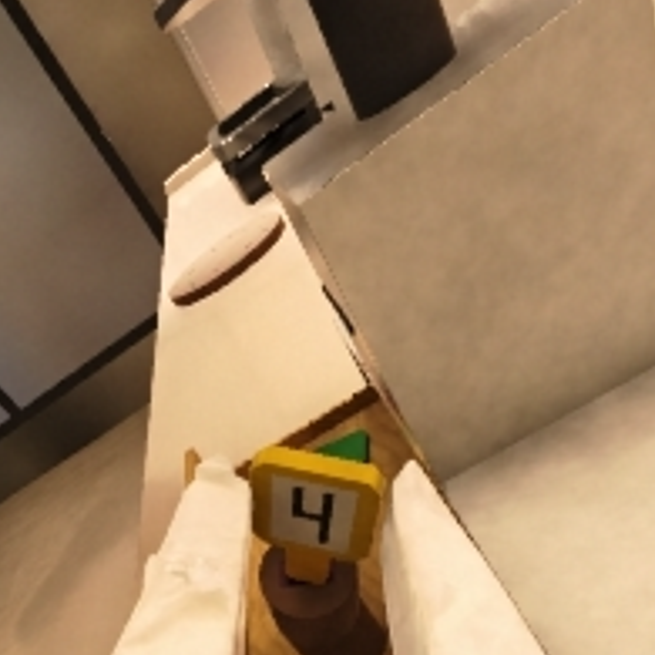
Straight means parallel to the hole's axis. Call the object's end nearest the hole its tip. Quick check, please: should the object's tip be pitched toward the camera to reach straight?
No
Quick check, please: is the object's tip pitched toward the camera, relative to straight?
Yes
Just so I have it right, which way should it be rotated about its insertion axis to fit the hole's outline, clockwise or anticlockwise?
Anticlockwise
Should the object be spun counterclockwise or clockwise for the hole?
Counterclockwise
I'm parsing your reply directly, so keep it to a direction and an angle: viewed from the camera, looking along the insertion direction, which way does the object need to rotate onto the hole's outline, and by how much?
counterclockwise 17°
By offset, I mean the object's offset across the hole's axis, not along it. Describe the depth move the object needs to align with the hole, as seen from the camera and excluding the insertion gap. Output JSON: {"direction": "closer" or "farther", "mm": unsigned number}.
{"direction": "farther", "mm": 2}
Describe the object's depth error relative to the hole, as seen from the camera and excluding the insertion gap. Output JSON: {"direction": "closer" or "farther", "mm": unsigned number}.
{"direction": "closer", "mm": 2}
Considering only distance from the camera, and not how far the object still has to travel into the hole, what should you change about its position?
Move it farther from the camera
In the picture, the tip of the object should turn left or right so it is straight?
right
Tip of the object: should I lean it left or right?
Right.
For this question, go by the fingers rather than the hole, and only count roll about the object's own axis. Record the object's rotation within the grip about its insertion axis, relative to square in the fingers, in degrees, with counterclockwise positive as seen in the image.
-16°
